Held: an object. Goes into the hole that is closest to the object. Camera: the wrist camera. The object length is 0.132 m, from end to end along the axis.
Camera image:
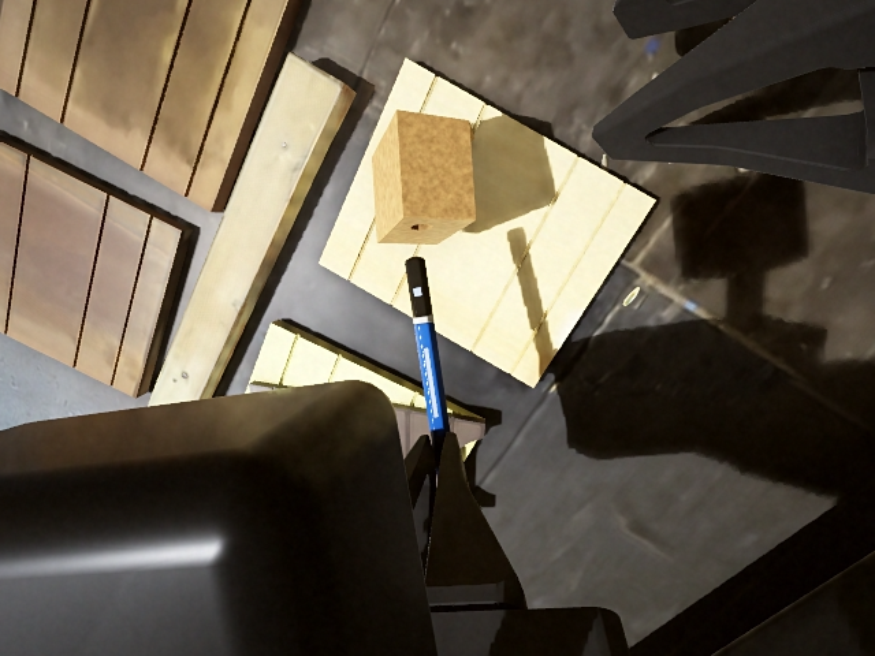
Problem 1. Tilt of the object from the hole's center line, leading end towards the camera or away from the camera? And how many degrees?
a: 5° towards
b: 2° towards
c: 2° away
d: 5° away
a
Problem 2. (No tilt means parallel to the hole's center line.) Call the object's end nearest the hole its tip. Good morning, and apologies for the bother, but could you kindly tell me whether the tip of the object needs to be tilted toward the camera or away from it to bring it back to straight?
Away
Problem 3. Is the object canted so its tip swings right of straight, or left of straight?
Left
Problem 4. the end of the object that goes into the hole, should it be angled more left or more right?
right
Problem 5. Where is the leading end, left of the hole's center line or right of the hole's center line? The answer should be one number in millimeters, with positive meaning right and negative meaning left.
-3.6
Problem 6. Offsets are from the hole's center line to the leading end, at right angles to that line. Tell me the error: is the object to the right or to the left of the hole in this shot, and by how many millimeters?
To the left, 3.6 millimeters
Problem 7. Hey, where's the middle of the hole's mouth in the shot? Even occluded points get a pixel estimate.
(421, 227)
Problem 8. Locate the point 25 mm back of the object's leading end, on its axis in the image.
(423, 321)
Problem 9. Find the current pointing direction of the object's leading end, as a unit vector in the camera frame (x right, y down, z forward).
[-0.15, -0.99, -0.07]
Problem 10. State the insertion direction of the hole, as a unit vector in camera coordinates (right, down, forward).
[-0.06, -1.00, 0.03]
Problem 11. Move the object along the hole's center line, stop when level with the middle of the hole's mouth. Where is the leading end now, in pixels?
(412, 226)
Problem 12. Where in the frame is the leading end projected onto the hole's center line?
(423, 256)
